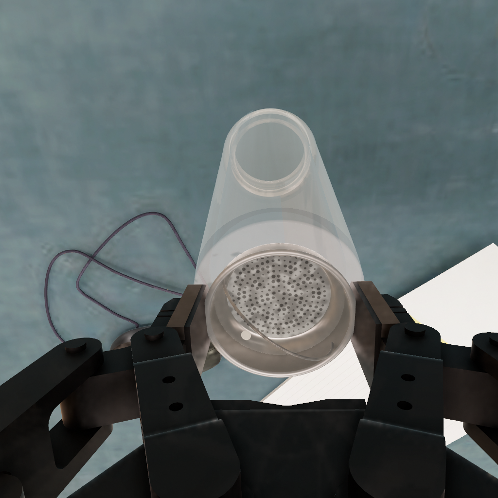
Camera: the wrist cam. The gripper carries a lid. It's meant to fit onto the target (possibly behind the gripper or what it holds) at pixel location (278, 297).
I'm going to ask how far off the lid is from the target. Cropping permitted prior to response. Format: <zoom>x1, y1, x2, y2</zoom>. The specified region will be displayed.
<zoom>140, 100, 450, 410</zoom>
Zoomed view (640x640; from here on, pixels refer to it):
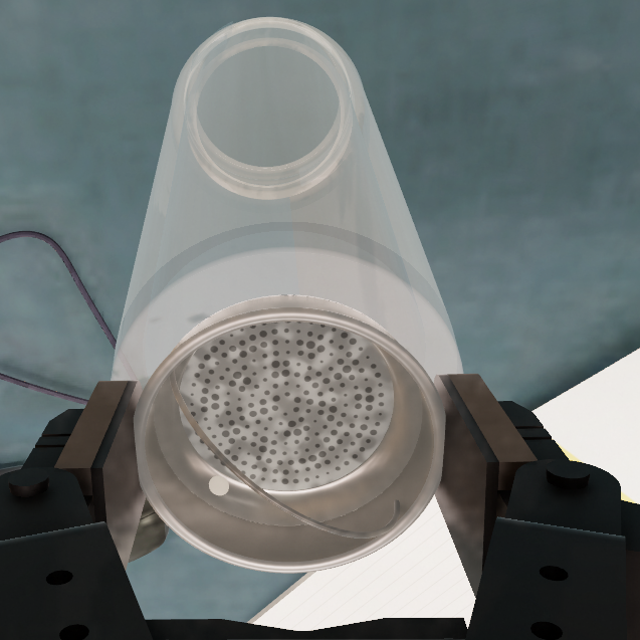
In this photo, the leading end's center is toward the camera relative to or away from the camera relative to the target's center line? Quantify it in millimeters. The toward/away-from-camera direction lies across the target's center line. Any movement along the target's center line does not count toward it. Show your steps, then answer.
Leading end at [285, 402], target at [286, 406]
Gap along the axis ≈ 6.7 mm
Pushed straight on, it lands at [284, 381]
Its miss has a component of 25.5 px toward the camera
Scale that way ≈ 4.4 px/mm
Offset = 25.5 / 4.4 = 5.8 mm
Answer: 5.8 mm toward
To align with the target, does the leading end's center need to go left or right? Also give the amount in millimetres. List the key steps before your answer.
Leading end at [285, 402], target at [286, 406]
Gap along the axis ≈ 6.7 mm
Pushed straight on, it lands at [284, 381]
Its miss has a component of 0.1 px left
Scale that way ≈ 5.4 px/mm
Offset = 0.1 / 5.4 = 0.0 mm
Answer: 0.0 mm
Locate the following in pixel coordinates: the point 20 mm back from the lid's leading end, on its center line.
[289, 469]
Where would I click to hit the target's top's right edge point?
[466, 396]
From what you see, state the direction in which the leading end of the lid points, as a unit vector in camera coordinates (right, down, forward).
[0.03, -0.44, 0.90]
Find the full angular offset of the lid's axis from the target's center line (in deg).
4
